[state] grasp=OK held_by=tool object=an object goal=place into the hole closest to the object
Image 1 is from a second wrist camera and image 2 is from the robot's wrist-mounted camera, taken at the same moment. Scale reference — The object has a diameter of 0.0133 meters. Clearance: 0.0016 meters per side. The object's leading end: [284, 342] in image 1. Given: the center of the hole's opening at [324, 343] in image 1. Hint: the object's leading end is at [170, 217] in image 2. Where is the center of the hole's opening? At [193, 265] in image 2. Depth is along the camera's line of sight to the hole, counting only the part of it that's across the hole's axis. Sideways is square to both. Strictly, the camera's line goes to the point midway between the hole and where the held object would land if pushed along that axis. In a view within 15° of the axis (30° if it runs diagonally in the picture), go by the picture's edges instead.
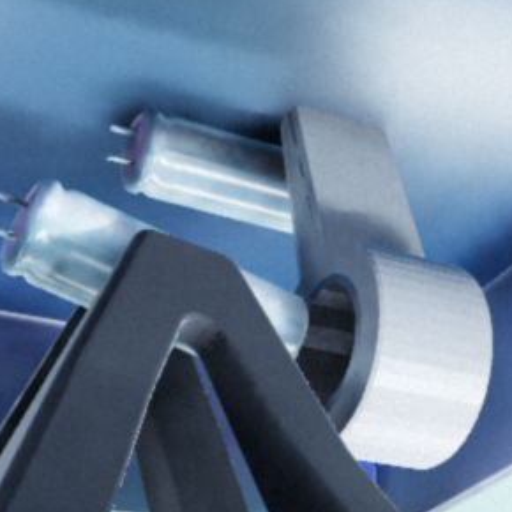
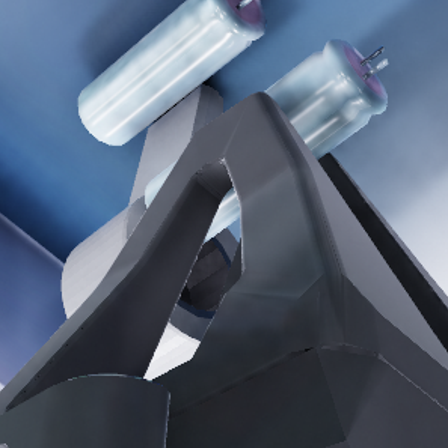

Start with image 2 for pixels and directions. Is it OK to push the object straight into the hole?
No. Swing the object's tail end 12° closer to the camera, pivoting on its leading end. Shift the object 9 mm down in the image. Then slide it straight in.
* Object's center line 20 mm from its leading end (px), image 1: [160, 285]
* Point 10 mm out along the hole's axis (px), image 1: [258, 330]
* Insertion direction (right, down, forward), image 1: [0.86, 0.24, 0.45]
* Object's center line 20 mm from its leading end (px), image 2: [261, 148]
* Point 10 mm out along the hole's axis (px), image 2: [234, 238]
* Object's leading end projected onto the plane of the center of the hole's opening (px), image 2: [163, 222]
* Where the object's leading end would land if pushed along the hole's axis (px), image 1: [295, 344]
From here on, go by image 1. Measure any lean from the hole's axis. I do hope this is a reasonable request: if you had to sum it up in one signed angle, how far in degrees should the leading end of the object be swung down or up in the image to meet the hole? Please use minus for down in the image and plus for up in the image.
+12°
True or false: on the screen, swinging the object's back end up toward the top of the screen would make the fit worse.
True
